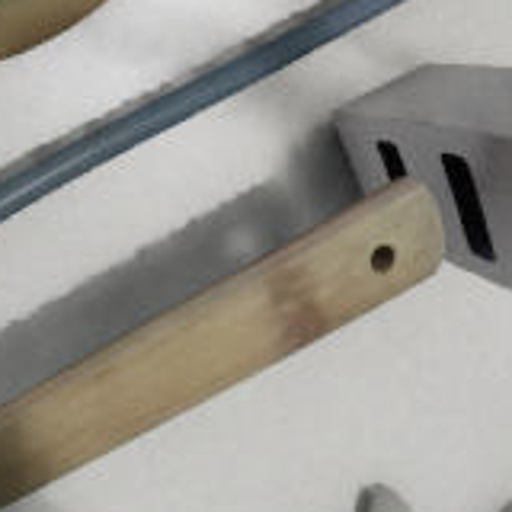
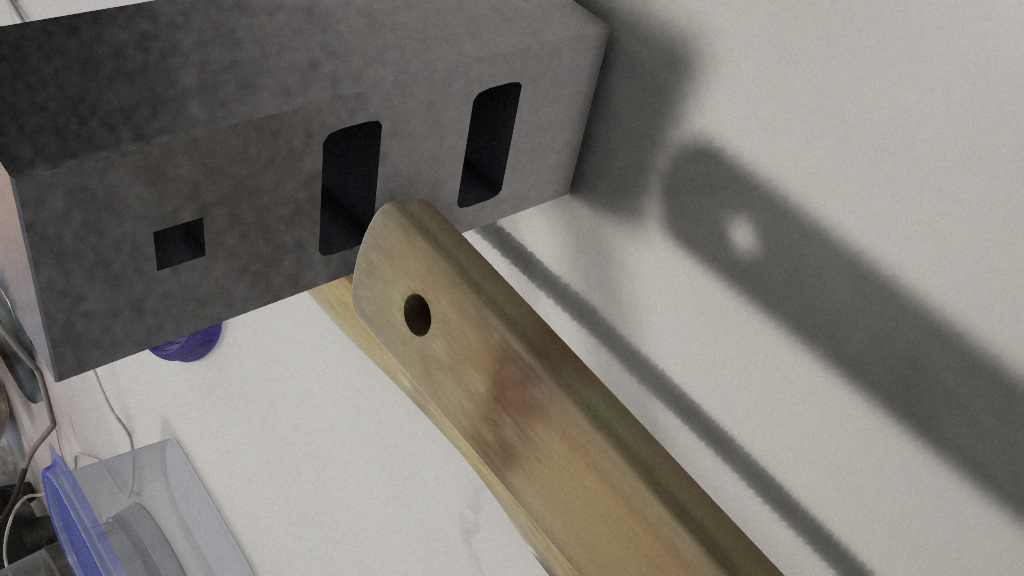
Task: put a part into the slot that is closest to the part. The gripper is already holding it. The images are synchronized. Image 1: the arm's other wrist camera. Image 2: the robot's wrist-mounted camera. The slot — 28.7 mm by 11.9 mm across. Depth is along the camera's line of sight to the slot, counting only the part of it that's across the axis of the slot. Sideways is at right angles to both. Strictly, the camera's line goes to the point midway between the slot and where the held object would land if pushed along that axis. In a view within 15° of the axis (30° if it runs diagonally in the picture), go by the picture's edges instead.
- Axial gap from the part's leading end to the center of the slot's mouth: 11.5 mm
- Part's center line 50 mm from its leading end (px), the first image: (264, 310)
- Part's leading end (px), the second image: (375, 244)
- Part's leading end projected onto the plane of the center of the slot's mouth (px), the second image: (341, 207)
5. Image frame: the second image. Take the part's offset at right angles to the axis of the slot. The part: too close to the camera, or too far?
Too far
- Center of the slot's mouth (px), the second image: (349, 191)
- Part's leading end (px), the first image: (433, 215)
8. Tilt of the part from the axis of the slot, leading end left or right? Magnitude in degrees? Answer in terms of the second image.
Right, 1°
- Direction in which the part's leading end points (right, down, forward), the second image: [-0.61, -0.61, 0.51]
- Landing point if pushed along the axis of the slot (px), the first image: (468, 196)
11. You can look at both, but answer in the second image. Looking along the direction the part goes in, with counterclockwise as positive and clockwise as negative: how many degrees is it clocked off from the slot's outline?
-13°
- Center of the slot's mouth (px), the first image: (468, 207)
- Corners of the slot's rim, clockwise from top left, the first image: (437, 151), (465, 157), (497, 265), (470, 253)
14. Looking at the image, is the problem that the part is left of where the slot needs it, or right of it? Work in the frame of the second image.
It's left of it.
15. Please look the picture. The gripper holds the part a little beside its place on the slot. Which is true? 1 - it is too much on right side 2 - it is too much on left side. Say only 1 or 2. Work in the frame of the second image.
2
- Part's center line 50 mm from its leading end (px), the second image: (551, 437)
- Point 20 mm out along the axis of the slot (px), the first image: (408, 242)
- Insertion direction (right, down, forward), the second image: [-0.61, -0.60, 0.51]
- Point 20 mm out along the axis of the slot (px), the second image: (411, 255)
